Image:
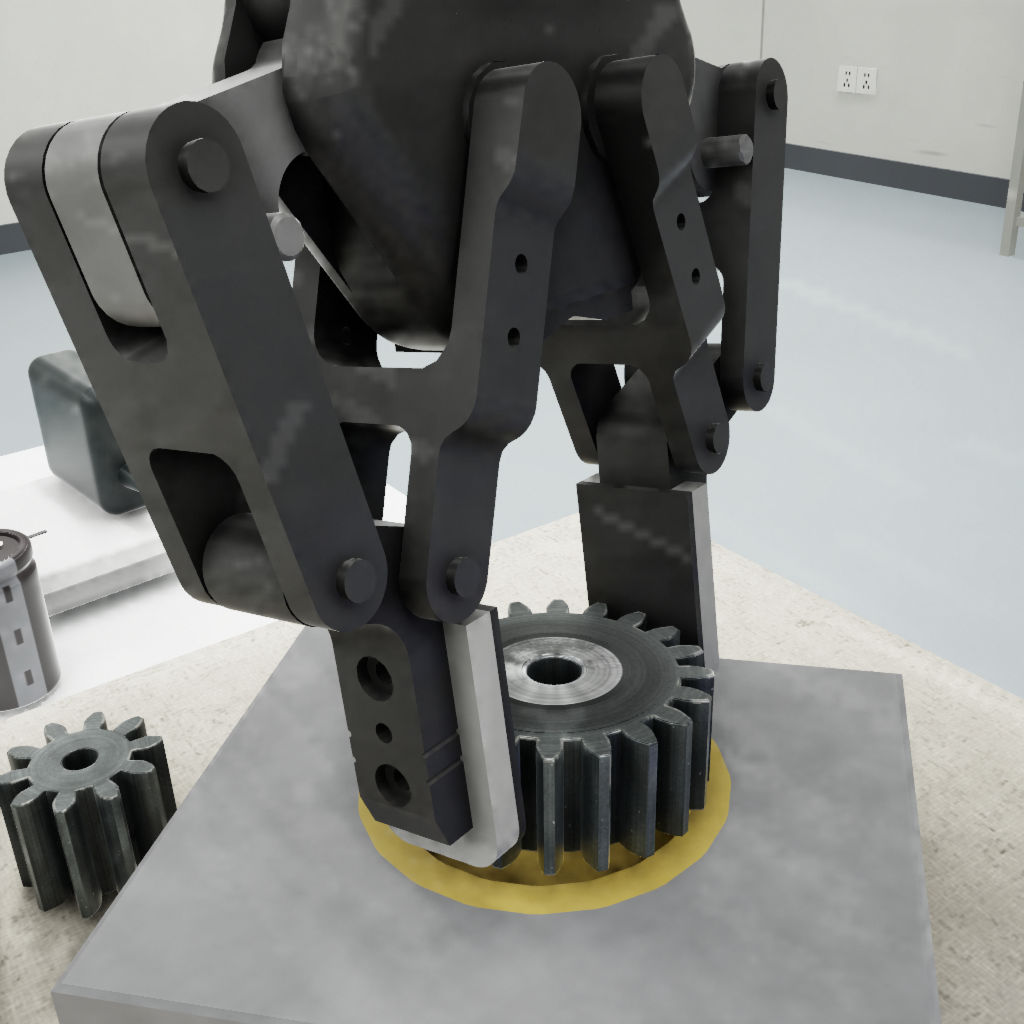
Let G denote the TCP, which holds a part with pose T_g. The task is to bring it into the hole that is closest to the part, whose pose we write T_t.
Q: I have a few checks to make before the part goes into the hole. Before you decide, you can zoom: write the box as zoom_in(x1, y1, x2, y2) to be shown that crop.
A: zoom_in(270, 464, 830, 1024)
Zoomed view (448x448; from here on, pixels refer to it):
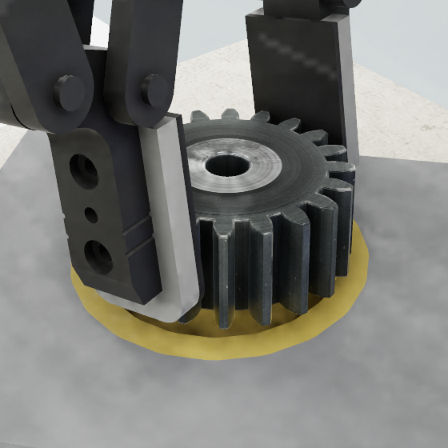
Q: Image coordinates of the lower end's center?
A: [227, 249]
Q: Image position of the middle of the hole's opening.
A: [218, 251]
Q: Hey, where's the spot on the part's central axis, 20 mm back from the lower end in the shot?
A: [227, 164]
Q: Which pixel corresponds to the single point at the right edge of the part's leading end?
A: [350, 248]
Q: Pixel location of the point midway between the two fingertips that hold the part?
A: [235, 213]
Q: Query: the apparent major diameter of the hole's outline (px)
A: 242 px
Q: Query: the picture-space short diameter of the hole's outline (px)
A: 155 px
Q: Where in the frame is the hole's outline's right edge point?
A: [339, 248]
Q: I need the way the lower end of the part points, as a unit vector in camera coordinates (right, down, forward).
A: [0.02, 0.92, 0.38]
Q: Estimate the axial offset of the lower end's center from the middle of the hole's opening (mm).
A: 3.3 mm
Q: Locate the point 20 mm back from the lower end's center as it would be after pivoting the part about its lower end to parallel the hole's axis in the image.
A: [225, 168]
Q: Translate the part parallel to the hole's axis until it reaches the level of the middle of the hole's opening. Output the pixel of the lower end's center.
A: [228, 262]
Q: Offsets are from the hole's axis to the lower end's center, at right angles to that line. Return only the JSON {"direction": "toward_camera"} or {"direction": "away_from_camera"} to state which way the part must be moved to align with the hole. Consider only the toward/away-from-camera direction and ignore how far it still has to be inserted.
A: {"direction": "away_from_camera"}
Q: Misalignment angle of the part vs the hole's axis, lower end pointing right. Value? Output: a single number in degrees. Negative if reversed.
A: -1
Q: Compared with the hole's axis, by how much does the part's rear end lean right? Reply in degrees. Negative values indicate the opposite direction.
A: 1
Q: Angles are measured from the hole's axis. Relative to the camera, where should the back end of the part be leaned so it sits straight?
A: Toward the camera
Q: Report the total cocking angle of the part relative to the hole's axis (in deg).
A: 4 degrees
